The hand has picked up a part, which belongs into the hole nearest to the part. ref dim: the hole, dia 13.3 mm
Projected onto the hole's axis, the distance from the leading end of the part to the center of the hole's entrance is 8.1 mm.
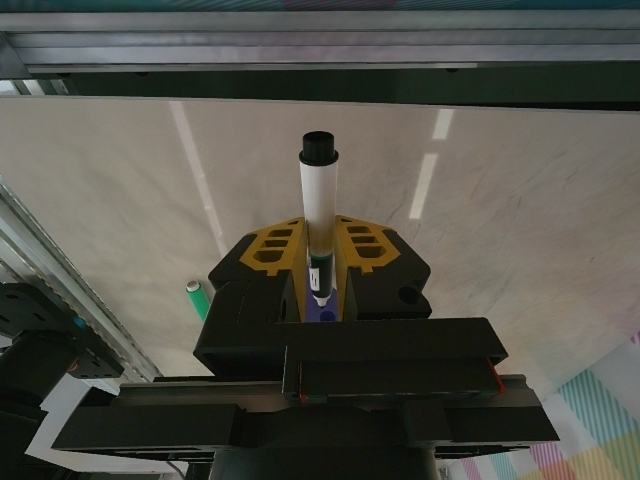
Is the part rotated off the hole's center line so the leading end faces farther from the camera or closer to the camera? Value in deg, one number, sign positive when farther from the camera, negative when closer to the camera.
+8
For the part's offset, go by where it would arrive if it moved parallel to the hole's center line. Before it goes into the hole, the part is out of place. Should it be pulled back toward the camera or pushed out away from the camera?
Pulled back
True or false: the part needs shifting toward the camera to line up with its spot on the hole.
True
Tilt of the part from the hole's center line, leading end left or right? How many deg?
Right, 1°
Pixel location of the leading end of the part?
(322, 307)
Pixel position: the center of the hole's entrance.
(327, 317)
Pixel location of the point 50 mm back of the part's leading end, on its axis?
(321, 268)
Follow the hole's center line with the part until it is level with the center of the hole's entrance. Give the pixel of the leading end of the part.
(322, 314)
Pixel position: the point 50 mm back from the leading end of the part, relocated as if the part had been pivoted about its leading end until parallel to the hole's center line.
(322, 260)
